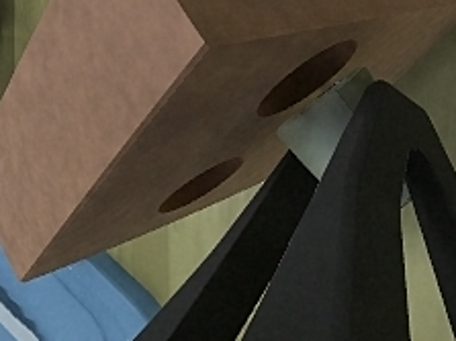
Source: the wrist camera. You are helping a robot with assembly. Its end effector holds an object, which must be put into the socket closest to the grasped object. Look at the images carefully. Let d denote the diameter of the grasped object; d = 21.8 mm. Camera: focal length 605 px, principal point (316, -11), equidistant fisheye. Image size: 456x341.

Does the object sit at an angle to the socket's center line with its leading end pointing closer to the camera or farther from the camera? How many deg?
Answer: 14.1° closer
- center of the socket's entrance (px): (308, 79)
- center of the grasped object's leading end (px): (318, 97)
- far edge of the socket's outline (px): (316, 90)
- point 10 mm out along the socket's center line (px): (338, 120)
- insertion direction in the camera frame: [-0.59, -0.73, 0.34]
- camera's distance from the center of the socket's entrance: 11.7 cm
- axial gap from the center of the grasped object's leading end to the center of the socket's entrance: 4 mm
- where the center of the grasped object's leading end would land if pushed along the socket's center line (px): (308, 82)
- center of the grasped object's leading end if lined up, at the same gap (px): (318, 94)
